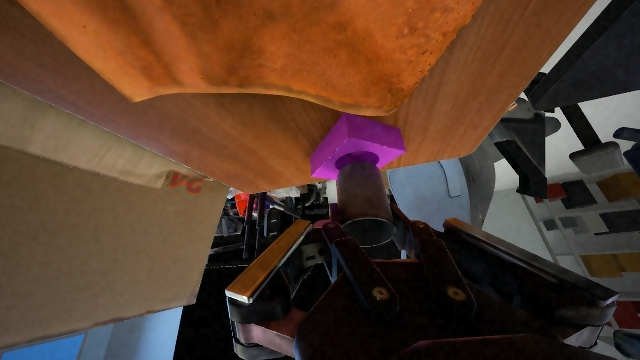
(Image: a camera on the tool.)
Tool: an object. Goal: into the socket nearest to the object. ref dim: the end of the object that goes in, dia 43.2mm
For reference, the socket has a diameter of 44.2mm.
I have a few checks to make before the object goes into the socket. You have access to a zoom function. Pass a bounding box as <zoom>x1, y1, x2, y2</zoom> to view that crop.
<zoom>270, 110, 420, 260</zoom>
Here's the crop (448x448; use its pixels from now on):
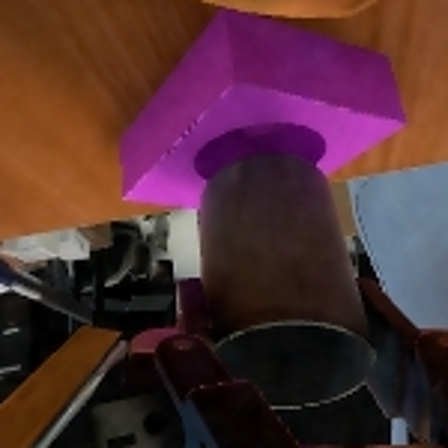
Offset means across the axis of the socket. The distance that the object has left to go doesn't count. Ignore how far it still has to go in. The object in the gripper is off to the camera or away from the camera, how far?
Away from the camera, 4 mm.
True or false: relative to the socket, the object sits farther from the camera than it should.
True
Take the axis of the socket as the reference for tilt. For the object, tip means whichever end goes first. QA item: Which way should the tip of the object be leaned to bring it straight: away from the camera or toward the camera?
The tip should be leaned 22° toward the camera.
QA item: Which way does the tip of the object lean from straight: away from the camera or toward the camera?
The tip leans 22° away from the camera.
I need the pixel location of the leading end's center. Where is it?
(264, 201)
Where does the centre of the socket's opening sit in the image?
(258, 158)
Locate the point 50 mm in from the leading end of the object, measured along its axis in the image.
(282, 330)
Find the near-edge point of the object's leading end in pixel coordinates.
(257, 152)
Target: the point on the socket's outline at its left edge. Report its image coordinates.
(194, 168)
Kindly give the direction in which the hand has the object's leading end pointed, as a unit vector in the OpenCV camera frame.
[0.05, -0.71, 0.70]
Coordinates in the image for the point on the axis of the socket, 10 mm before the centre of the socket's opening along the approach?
(262, 184)
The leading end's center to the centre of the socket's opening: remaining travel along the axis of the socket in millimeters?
14 mm
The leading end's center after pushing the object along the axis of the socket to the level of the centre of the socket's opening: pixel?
(259, 163)
